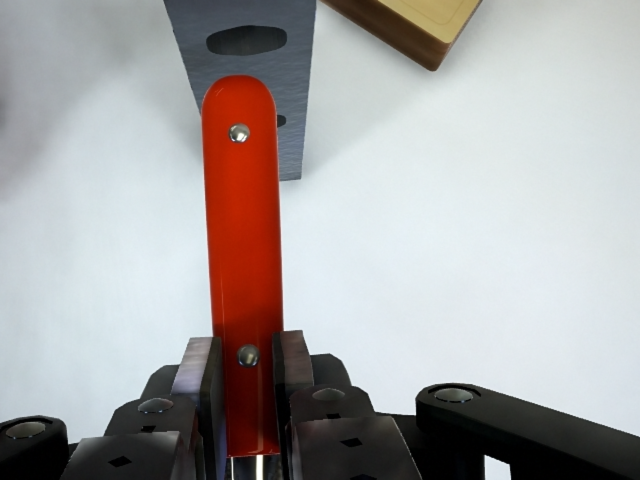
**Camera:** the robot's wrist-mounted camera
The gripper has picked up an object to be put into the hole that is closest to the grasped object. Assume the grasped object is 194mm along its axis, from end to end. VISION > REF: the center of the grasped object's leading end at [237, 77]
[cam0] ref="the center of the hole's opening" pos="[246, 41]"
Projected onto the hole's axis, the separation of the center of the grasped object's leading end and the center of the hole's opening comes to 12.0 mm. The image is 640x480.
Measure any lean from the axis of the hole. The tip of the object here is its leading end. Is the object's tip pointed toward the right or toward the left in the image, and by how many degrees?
Toward the right, 3°
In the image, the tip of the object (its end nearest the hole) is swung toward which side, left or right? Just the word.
right
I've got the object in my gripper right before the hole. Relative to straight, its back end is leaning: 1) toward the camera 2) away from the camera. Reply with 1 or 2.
1
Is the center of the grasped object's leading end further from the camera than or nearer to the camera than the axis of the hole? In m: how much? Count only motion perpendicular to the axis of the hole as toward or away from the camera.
0.006 m nearer
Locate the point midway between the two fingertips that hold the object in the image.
[251, 376]
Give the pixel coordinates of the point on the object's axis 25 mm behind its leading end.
[241, 174]
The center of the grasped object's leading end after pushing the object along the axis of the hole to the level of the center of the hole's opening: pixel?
[232, 31]
